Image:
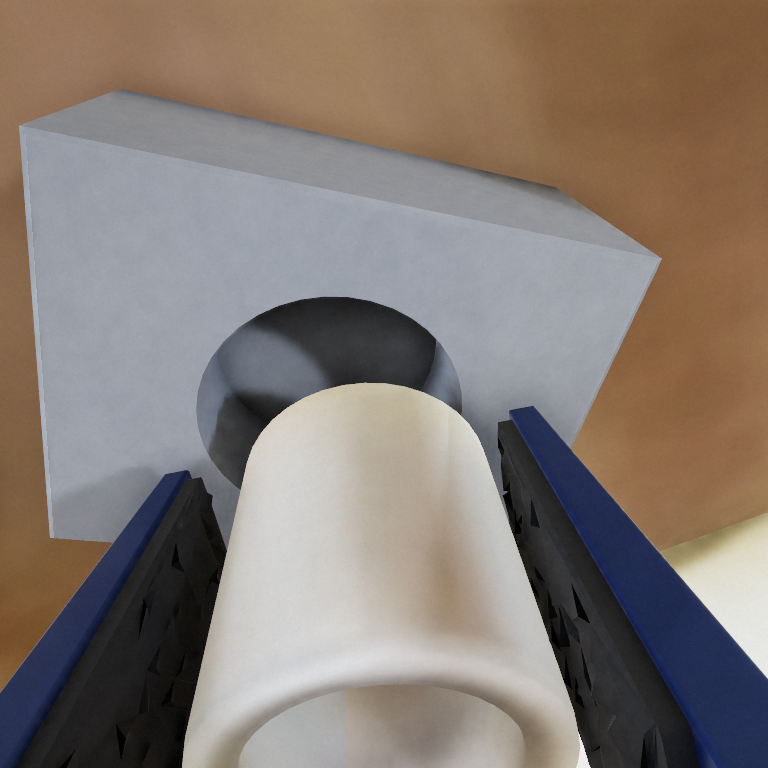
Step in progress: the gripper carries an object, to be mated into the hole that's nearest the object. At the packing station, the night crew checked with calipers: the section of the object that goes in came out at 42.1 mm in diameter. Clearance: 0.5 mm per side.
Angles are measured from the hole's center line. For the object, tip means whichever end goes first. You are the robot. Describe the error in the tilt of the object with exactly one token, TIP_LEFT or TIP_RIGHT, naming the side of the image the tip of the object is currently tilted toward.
TIP_RIGHT
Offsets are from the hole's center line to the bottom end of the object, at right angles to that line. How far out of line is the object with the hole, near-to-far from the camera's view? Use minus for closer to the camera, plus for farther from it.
+14 mm
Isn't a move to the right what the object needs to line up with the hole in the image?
No
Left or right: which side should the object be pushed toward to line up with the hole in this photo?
left
